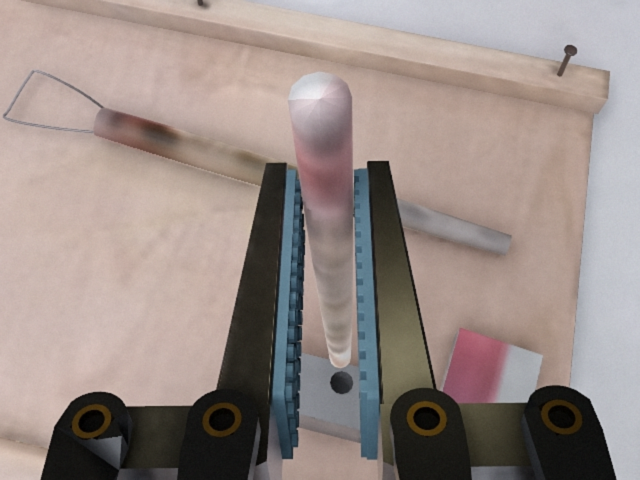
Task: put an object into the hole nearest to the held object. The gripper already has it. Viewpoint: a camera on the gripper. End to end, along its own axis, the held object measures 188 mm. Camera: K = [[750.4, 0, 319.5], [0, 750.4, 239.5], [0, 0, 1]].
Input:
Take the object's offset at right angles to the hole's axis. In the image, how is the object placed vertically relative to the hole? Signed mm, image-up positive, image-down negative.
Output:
+2 mm
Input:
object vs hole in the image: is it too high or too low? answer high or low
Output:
high
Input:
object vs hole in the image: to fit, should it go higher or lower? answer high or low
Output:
low
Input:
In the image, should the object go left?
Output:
No
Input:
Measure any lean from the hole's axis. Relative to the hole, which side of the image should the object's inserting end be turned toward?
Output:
Left
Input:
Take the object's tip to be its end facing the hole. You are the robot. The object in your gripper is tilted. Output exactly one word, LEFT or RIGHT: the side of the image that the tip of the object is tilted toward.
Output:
RIGHT
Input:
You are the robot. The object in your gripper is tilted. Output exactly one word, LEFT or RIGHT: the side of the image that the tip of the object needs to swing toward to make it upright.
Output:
LEFT
